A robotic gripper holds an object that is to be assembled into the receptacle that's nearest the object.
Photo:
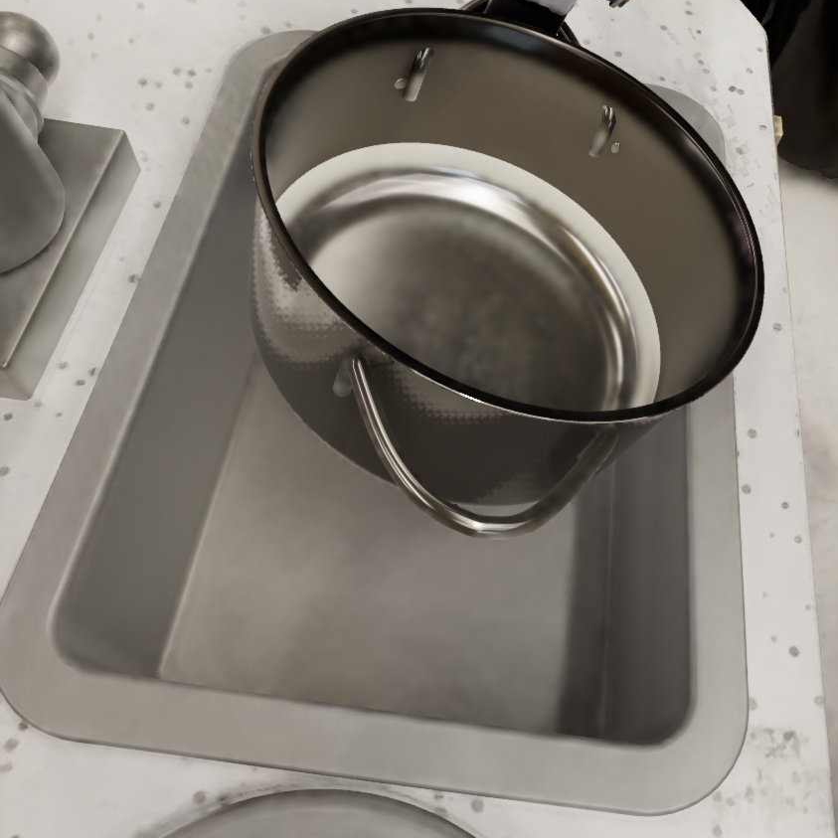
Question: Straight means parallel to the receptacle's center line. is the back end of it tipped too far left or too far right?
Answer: right
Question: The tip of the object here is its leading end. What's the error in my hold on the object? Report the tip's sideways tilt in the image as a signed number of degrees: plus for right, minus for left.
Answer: -13.5°
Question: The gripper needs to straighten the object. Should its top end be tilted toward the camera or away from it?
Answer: toward
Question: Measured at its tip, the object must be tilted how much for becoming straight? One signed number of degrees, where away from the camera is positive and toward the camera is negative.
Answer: +3.7°
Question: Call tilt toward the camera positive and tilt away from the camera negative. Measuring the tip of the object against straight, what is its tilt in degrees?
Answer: +3.7°
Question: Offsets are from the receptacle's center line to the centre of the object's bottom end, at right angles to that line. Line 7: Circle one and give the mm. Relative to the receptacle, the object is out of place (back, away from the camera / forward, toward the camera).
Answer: Forward, toward the camera, 10 mm
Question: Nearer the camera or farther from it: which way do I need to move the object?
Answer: Farther from it.
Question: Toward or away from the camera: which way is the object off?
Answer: Toward the camera
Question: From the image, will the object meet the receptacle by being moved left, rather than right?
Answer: Yes
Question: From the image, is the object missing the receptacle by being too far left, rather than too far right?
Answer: No
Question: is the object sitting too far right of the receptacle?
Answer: yes
